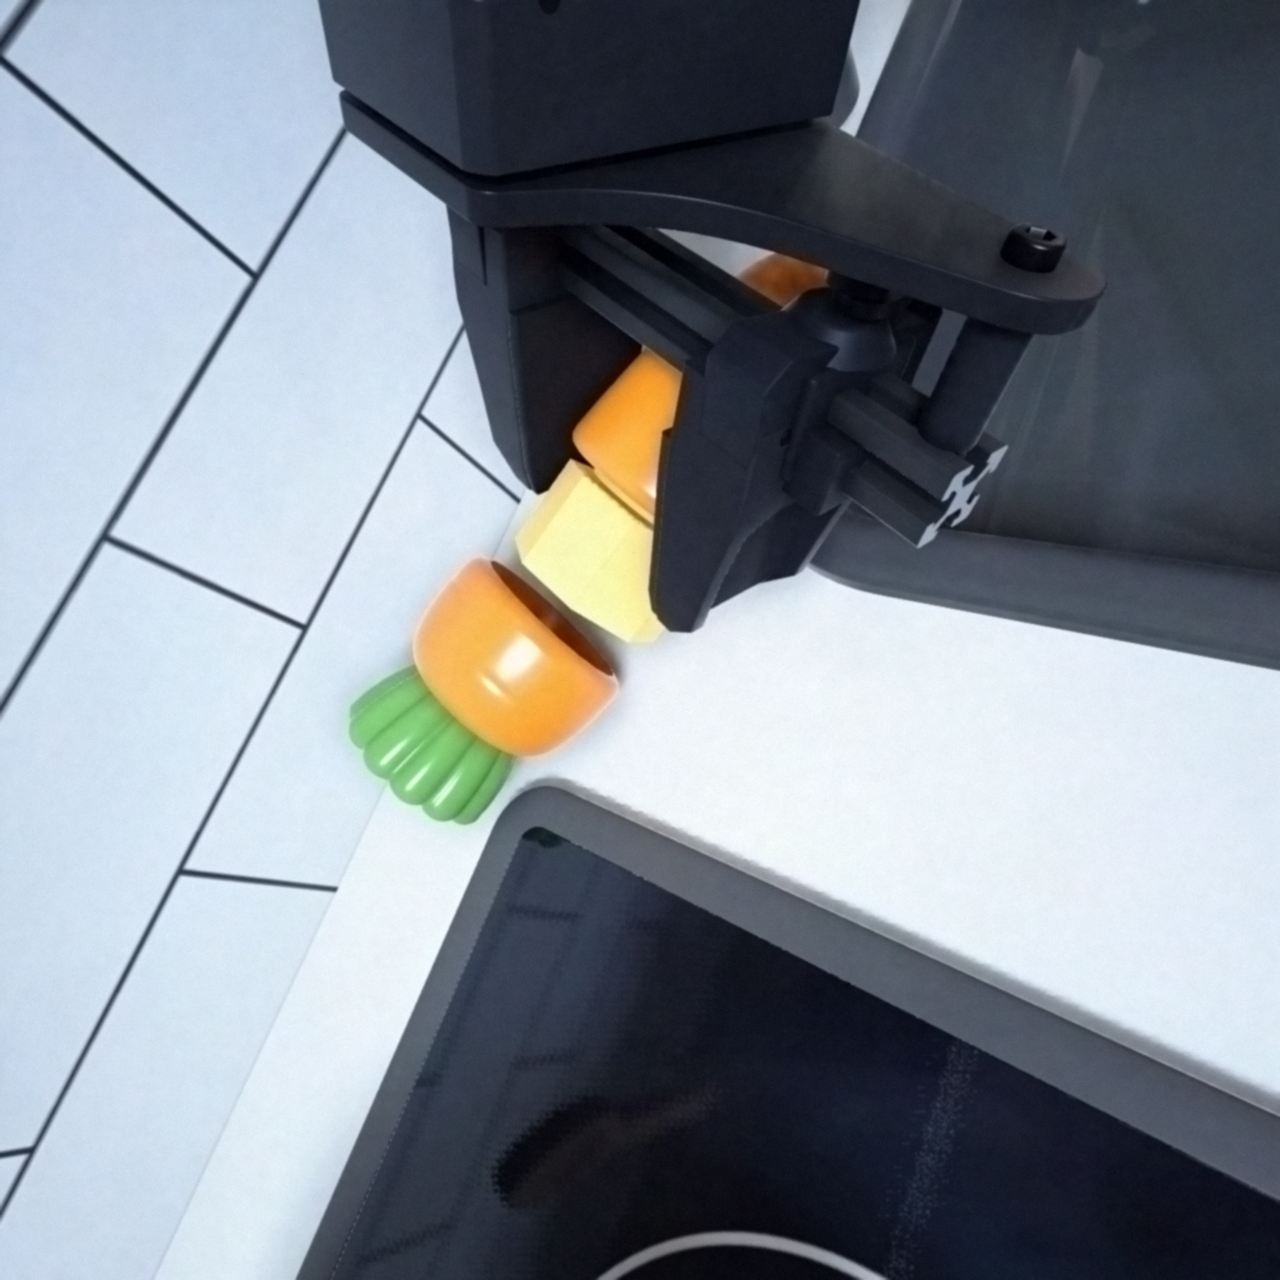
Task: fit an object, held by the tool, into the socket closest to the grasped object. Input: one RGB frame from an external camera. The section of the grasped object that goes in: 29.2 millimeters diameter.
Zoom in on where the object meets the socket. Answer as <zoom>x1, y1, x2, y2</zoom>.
<zoom>370, 200, 990, 820</zoom>
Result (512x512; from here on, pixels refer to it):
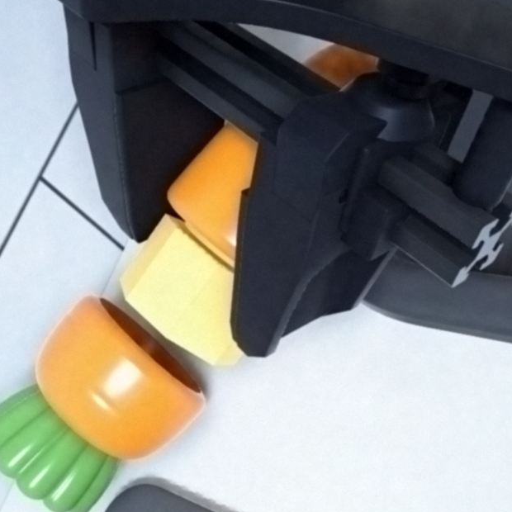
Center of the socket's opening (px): (151, 346)
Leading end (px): (177, 322)
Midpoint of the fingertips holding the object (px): (225, 253)
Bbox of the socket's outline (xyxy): [100, 298, 200, 393]
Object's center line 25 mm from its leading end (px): (246, 231)
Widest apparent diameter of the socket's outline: 138 px
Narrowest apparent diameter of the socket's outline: 16 px
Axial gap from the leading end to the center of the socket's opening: 7.8 mm
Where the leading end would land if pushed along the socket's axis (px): (153, 347)

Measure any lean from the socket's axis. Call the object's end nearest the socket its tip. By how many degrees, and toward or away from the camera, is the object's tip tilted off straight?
10.1 degrees, away from the camera.

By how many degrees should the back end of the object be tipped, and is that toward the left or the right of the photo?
6.5°, toward the right.
